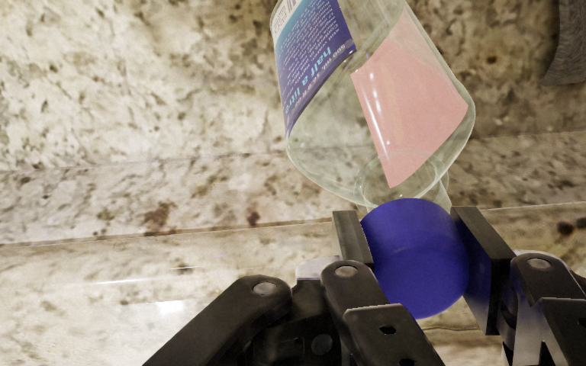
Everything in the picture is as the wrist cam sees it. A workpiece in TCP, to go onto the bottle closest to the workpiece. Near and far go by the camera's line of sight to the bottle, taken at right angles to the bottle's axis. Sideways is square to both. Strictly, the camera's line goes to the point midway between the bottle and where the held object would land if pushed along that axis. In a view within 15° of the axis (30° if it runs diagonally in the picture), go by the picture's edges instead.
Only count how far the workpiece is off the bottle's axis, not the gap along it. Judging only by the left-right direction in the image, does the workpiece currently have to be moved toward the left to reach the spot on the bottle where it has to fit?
No
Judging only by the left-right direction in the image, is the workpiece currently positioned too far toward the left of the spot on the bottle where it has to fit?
Yes
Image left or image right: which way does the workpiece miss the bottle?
Image left
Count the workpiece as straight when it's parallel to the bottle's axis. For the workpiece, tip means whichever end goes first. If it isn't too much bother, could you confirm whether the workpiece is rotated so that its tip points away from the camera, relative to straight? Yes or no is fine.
Yes
